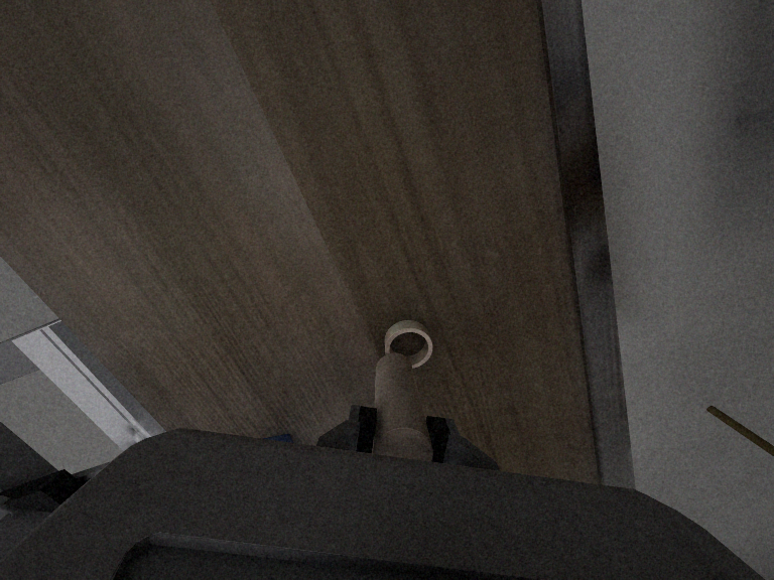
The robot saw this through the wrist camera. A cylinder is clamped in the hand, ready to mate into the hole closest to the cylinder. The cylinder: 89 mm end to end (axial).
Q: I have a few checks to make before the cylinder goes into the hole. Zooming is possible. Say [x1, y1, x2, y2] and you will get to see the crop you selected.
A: [270, 280, 540, 550]
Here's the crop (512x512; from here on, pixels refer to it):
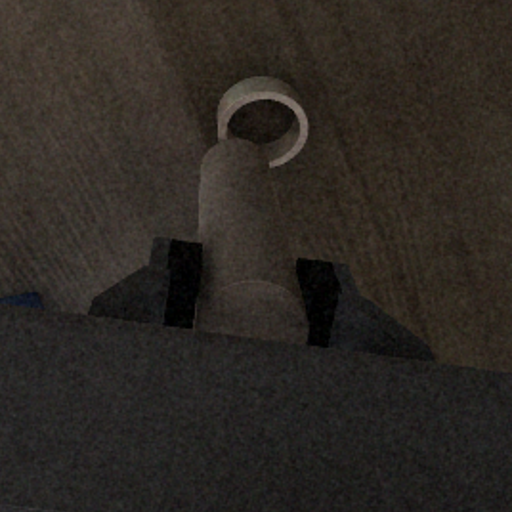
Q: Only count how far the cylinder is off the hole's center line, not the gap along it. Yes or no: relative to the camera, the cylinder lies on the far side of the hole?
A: Yes
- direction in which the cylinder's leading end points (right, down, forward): [-0.02, -0.19, 0.98]
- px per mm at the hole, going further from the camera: 1.9
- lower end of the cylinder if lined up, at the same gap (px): (266, 149)
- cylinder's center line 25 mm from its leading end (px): (237, 201)
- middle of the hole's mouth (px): (263, 131)
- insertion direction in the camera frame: [-0.04, -0.37, 0.93]
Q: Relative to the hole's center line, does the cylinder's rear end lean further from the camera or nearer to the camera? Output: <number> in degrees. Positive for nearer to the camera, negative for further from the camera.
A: 11
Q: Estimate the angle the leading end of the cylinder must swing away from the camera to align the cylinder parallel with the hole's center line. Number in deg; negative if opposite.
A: -11
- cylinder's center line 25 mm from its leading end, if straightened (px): (238, 211)
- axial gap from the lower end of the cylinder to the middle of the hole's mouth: 12.9 mm
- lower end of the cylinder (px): (234, 170)
